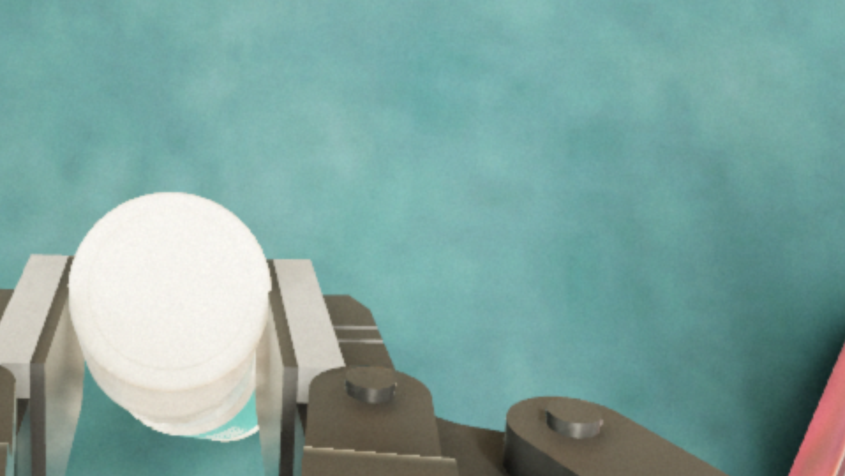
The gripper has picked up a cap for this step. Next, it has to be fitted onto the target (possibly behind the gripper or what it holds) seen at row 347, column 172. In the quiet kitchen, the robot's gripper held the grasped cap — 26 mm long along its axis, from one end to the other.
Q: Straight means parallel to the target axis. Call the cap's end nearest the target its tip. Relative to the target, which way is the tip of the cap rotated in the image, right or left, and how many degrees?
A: Left, 9 degrees
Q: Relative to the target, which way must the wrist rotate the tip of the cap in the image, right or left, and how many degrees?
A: Right, 9 degrees
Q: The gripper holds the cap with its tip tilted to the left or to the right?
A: The tip is tilted to the left.
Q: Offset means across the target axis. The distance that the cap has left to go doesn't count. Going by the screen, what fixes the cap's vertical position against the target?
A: Bring it lower
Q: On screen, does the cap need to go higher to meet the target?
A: No
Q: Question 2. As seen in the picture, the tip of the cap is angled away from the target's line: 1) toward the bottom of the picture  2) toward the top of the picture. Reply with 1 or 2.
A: 1
